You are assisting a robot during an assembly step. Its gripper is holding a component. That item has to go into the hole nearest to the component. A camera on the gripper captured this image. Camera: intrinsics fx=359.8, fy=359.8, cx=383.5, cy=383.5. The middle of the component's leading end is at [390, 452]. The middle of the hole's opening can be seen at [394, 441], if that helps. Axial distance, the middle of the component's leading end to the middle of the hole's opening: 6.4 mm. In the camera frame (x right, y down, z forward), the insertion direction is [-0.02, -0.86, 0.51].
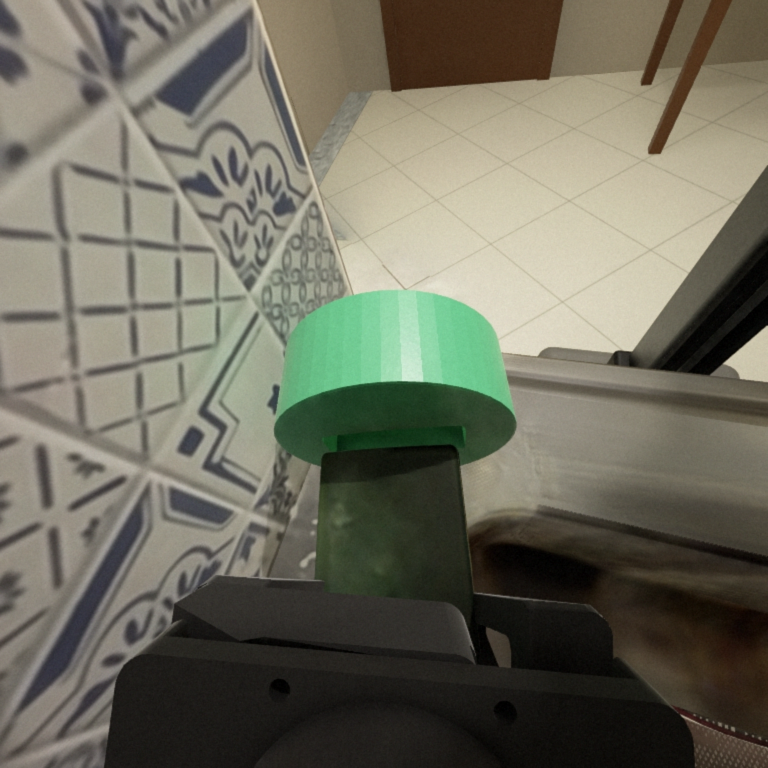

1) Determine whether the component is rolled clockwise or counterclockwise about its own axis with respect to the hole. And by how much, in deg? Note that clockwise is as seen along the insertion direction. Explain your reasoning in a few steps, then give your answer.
Across its leading end, its midline runs from [328, 456] to [455, 448]
Matched to the hole, that would run from [328, 456] to [455, 447]
So it's rolled about 1° clockwise
Answer: 1 deg clockwise
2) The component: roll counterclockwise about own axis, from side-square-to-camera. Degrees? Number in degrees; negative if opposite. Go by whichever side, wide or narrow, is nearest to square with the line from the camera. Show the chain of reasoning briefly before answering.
Across its leading end, its midline runs from [328, 456] to [455, 448]
Square to the camera, that would run from [326, 454] to [454, 450]
So it's rolled about 8° counterclockwise
Answer: +8
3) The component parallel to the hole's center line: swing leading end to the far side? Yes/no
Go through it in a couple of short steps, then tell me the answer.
If it were straight, the component would be seen about 70° from end-on
It's seen about 75° from end-on
Its rear end leans 75 - 70 = 5° to the far side, so its leading end points to the near side
Answer: Yes
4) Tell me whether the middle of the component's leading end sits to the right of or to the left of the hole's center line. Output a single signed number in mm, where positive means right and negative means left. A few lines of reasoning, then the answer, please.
Leading end at [390, 452], hole at [394, 441]
Gap along the axis ≈ 6.4 mm
Pushed straight in, it lands at [389, 440]
Its miss has a component of 4.7 px left
Scale that way ≈ 1.91 px/mm
Offset = 4.7 / 1.91 = 2.5 mm
Answer: -2.5
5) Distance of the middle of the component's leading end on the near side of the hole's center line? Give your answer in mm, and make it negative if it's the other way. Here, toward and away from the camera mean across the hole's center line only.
+2.1
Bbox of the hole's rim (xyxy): [317, 423, 466, 457]
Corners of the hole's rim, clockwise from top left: [317, 435], [466, 423], [465, 447], [336, 457]
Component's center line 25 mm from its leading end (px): [391, 503]
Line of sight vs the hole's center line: 69 deg
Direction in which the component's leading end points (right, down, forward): [-0.02, -0.90, 0.44]
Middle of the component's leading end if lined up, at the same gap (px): [395, 453]
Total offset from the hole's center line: 3.2 mm
